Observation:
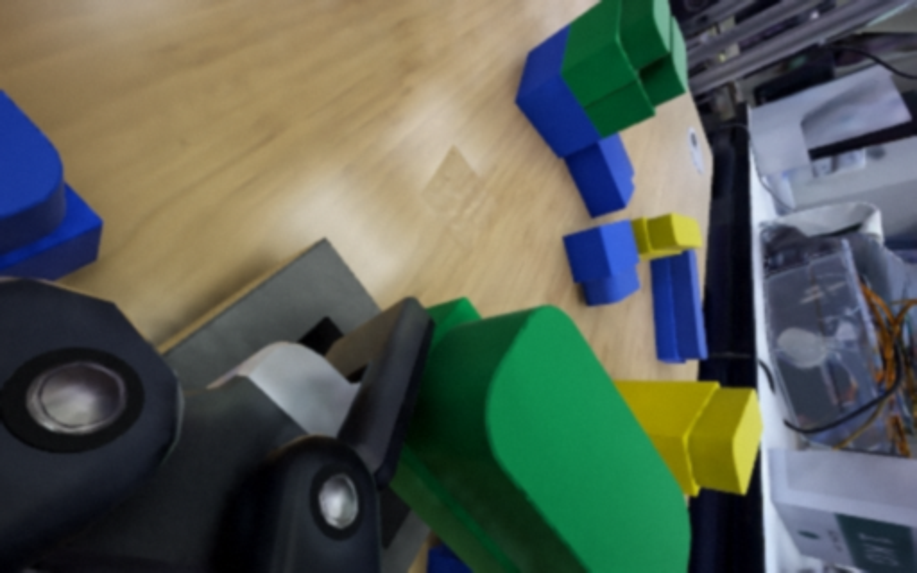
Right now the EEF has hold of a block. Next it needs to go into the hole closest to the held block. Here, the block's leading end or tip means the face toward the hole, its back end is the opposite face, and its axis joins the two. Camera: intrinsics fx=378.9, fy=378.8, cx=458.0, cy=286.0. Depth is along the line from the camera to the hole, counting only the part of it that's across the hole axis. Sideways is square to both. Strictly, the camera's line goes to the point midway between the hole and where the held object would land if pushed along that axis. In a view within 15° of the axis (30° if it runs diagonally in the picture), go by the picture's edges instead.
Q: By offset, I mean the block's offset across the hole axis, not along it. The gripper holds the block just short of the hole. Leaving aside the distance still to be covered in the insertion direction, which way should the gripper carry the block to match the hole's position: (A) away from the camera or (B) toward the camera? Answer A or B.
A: B

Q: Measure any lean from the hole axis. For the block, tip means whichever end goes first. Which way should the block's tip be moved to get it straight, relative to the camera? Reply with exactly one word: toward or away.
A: toward

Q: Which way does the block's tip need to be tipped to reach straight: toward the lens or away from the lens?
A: Toward the lens, by 5°.

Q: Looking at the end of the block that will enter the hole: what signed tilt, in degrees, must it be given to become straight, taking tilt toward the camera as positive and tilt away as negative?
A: 5°
